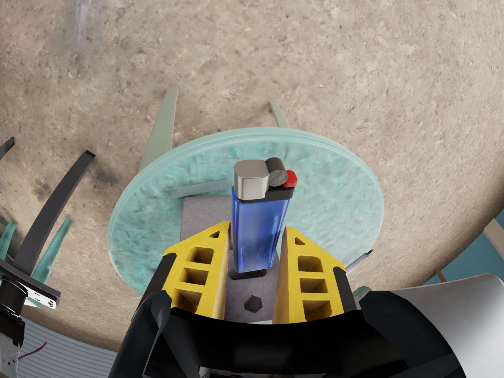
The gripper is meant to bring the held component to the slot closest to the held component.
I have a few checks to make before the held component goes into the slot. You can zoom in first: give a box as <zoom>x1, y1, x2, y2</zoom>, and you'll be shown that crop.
<zoom>150, 130, 350, 330</zoom>
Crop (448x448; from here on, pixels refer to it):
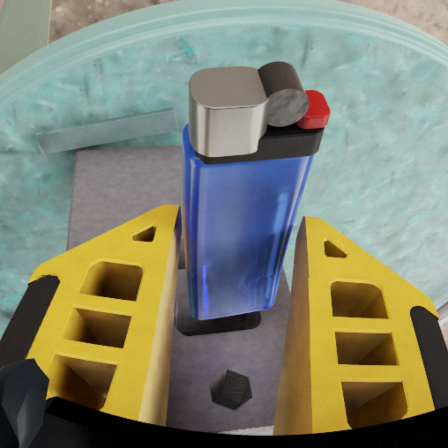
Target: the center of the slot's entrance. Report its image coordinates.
(217, 315)
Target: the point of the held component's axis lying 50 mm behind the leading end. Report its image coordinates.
(246, 193)
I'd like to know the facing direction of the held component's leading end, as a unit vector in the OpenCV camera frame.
[-0.06, 0.71, 0.70]
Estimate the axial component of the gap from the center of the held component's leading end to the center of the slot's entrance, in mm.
15.1 mm
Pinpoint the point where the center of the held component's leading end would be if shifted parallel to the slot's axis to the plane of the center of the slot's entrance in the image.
(226, 325)
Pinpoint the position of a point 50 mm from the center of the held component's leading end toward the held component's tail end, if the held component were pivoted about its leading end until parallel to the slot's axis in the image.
(254, 172)
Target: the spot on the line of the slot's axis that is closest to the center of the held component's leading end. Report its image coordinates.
(221, 289)
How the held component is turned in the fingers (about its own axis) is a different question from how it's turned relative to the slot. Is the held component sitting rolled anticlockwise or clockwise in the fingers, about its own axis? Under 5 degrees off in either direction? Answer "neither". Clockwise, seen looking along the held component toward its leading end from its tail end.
anticlockwise
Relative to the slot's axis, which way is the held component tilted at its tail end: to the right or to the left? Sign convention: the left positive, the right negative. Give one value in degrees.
1
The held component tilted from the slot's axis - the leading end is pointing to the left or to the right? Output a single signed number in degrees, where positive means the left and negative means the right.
-1
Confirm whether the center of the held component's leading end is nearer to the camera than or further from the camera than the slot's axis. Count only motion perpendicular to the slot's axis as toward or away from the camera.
nearer
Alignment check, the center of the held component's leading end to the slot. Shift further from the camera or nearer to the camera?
further
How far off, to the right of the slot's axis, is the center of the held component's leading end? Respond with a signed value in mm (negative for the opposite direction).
3.2
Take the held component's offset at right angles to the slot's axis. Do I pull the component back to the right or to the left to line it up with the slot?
left
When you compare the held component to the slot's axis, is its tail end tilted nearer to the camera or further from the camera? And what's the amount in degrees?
nearer, 7 degrees
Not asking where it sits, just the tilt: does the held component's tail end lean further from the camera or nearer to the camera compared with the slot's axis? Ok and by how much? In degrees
nearer, 7 degrees
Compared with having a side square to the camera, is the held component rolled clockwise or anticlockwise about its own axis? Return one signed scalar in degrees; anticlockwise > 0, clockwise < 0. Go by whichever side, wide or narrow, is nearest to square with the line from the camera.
18
